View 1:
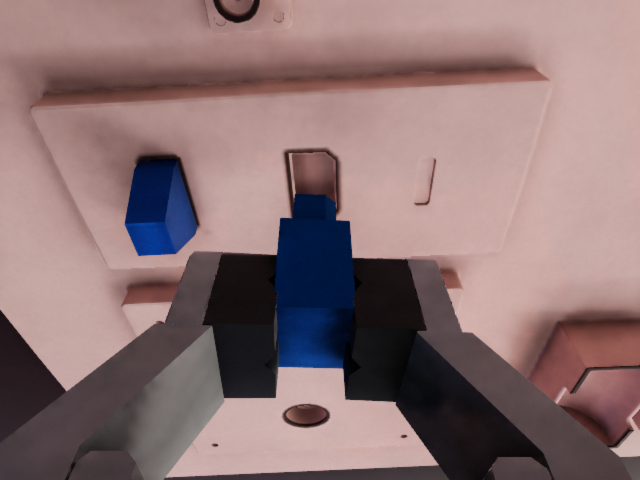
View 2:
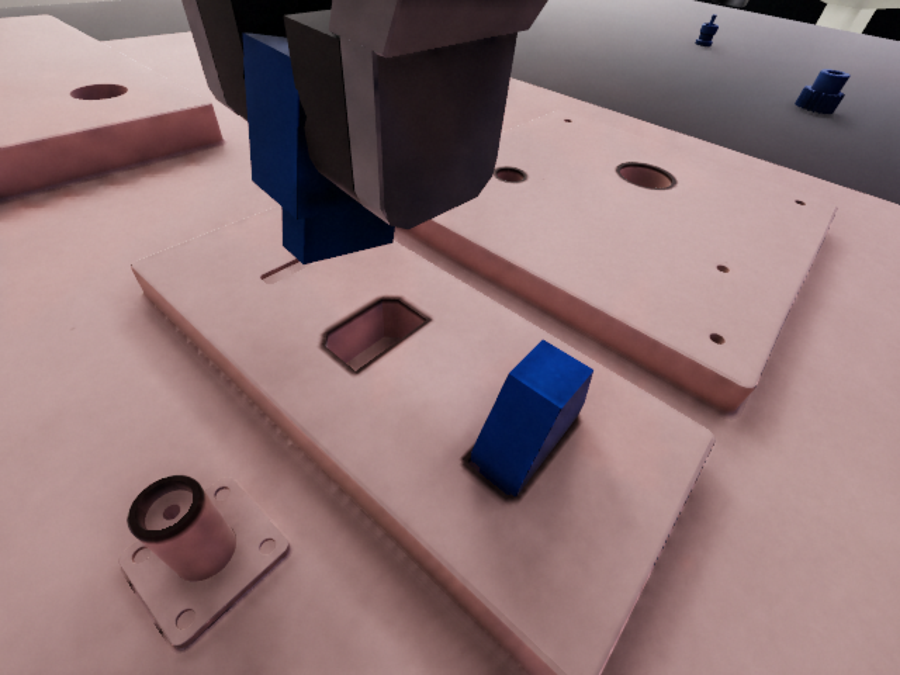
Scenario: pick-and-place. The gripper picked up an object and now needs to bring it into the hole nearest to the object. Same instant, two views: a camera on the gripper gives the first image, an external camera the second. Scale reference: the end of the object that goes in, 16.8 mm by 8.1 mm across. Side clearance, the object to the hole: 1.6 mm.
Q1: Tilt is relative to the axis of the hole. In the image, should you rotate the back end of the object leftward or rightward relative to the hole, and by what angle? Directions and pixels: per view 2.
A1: Leftward, 9.4°

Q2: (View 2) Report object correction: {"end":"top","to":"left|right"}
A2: {"end":"top","to":"left"}

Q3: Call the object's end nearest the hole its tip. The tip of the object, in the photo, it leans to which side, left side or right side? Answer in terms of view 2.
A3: left

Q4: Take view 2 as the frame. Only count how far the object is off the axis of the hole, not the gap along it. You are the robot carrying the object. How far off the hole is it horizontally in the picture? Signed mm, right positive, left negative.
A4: -5.2 mm

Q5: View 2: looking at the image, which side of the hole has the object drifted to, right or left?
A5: left

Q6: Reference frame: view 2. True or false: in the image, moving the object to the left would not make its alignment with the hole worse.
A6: False

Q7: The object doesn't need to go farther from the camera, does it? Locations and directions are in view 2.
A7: Yes, it does.

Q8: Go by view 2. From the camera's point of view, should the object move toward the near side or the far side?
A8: Toward the far side.

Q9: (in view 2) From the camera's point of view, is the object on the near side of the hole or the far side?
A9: The near side.

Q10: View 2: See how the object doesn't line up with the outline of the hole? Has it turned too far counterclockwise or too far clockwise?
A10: clockwise

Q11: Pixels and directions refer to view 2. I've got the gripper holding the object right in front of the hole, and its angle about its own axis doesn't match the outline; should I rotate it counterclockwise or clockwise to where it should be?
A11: Rotate it 5.0° counterclockwise.

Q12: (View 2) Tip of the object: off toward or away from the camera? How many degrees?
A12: Toward, 4.5°
